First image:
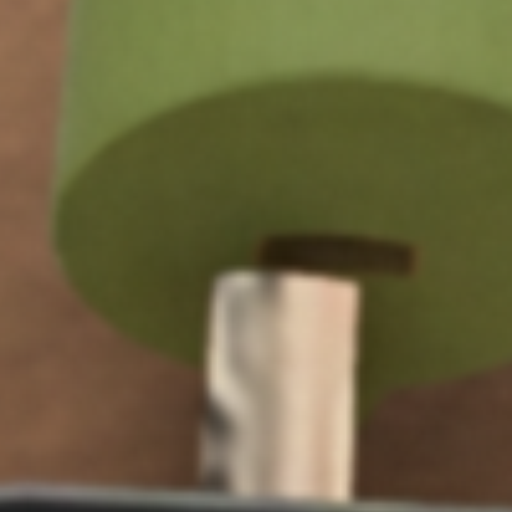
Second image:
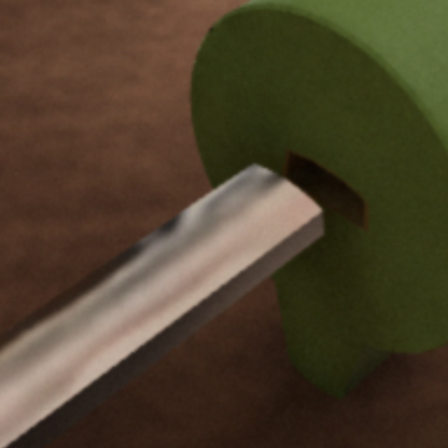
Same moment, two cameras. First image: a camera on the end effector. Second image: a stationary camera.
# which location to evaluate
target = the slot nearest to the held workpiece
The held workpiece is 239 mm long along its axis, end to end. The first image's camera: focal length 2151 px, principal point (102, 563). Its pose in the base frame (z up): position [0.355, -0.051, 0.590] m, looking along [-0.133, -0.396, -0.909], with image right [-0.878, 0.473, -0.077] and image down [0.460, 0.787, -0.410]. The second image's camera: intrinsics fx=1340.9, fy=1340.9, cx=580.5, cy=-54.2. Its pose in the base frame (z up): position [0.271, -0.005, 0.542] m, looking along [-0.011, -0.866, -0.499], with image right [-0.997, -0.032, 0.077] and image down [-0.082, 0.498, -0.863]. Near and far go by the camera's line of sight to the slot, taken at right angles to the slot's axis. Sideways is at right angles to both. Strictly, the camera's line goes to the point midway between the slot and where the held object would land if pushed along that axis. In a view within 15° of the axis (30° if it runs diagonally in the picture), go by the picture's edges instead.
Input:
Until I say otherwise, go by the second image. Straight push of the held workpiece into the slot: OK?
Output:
No. Move the held workpiece 2 mm toward the bottom of the picture and 5 mm nearer to the camera. Then slide it straight in.

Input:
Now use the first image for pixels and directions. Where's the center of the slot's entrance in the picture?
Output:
(337, 253)

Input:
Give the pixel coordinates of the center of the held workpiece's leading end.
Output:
(285, 288)

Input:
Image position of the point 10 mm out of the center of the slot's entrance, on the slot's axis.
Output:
(335, 352)

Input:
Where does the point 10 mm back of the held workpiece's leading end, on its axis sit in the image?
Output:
(280, 388)

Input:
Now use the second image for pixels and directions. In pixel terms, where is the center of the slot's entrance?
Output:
(325, 186)

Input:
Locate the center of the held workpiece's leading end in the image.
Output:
(287, 195)

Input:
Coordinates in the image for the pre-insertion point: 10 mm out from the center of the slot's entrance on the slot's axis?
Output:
(268, 228)

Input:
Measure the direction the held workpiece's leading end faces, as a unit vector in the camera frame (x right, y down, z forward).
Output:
[0.57, -0.38, 0.73]

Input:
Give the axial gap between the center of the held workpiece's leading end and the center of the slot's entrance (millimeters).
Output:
2

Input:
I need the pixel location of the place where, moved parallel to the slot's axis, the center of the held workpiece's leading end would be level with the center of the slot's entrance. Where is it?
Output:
(300, 185)

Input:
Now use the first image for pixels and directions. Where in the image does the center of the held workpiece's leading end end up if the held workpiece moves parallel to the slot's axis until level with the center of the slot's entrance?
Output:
(286, 266)

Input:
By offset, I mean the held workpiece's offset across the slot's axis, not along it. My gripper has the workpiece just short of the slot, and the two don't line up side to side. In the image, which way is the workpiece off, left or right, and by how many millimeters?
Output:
Left, 4 mm
